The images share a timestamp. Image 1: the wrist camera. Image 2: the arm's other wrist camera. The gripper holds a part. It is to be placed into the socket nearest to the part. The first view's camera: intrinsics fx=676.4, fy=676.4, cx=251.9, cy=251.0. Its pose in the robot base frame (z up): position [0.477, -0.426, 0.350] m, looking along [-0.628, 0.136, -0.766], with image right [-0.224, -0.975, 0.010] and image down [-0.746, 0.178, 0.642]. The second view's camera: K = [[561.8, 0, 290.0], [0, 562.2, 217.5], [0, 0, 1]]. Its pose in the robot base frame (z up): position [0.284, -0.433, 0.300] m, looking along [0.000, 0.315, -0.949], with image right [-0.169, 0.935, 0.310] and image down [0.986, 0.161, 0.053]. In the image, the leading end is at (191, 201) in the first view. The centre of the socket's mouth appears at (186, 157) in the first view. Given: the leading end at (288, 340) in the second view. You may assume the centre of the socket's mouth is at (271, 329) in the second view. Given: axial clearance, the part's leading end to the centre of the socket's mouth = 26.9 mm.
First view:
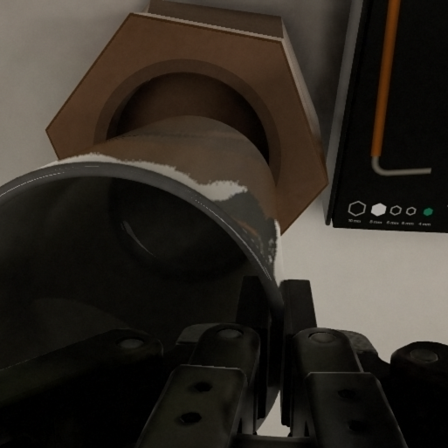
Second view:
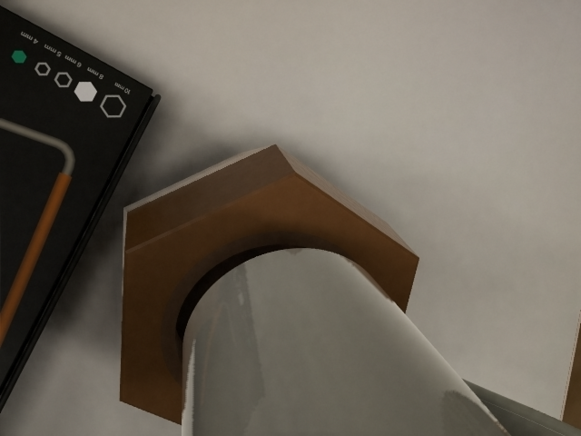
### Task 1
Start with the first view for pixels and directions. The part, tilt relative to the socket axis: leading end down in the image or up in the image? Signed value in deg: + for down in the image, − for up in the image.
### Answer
0

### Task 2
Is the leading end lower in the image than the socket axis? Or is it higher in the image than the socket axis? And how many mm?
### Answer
lower, 12.8 mm

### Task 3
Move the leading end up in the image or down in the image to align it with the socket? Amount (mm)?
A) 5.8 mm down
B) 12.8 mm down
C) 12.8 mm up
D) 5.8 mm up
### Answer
C
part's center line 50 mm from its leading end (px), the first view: (168, 239)
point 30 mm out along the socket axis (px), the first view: (174, 172)
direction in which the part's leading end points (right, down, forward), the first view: [0.07, -0.33, 0.94]
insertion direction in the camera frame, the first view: [0.07, -0.33, 0.94]
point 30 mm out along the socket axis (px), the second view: (289, 380)
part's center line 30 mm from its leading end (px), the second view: (312, 403)
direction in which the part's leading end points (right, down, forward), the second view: [-0.23, -0.41, 0.88]
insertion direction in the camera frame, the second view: [-0.23, -0.40, 0.89]
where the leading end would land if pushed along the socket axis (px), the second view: (272, 297)
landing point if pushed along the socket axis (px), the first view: (201, 185)
